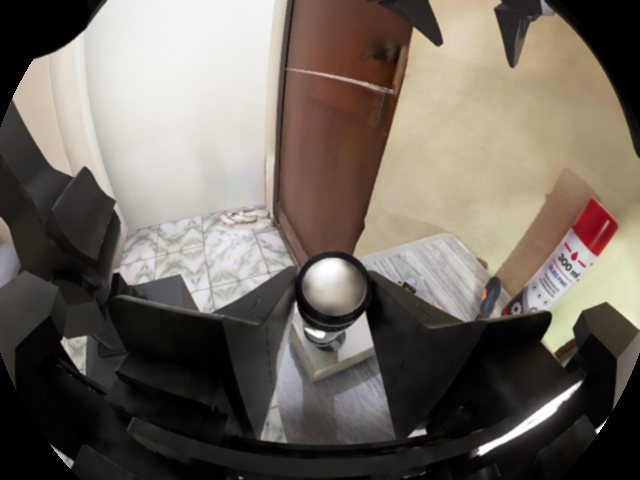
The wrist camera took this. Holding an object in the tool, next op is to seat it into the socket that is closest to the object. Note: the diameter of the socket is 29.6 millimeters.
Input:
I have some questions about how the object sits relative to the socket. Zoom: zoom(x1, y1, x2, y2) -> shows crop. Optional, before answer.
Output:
zoom(240, 210, 400, 370)
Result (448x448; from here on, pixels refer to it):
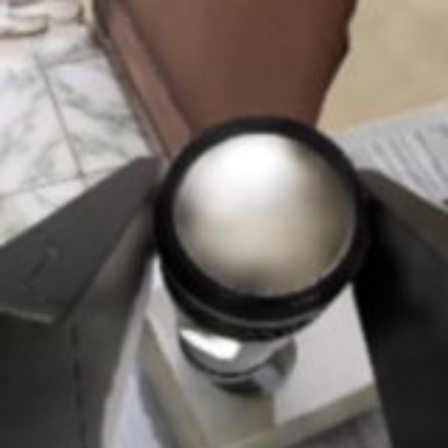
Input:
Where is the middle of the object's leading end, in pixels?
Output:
(226, 336)
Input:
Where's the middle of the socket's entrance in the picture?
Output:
(247, 350)
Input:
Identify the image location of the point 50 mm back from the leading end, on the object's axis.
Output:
(238, 296)
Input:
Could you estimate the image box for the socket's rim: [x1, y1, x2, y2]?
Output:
[196, 306, 296, 396]
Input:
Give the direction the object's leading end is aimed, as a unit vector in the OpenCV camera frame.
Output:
[-0.05, 0.53, 0.85]
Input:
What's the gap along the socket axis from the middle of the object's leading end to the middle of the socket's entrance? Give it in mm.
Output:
4.7 mm
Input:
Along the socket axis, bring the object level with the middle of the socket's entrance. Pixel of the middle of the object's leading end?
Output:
(224, 342)
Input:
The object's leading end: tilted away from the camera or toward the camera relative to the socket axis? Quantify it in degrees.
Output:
Away, 16 degrees
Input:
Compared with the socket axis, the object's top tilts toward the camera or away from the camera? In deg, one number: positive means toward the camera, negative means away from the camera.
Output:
+16
